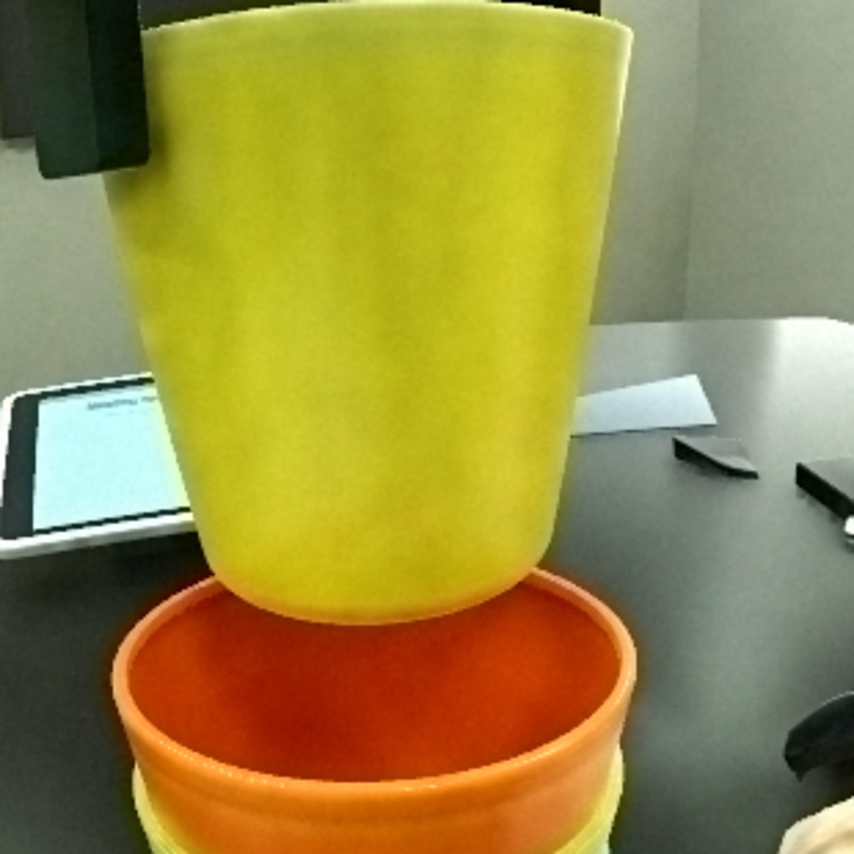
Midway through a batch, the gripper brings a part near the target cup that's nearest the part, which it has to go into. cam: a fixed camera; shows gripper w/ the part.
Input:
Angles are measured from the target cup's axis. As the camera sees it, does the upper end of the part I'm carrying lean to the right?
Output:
No
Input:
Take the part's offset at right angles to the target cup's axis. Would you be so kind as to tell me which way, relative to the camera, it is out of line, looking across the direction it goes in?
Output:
Away from the camera
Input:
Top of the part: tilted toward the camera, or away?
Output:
Toward
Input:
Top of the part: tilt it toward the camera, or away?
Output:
Away
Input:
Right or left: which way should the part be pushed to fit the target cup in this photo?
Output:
It should be pushed to the left.
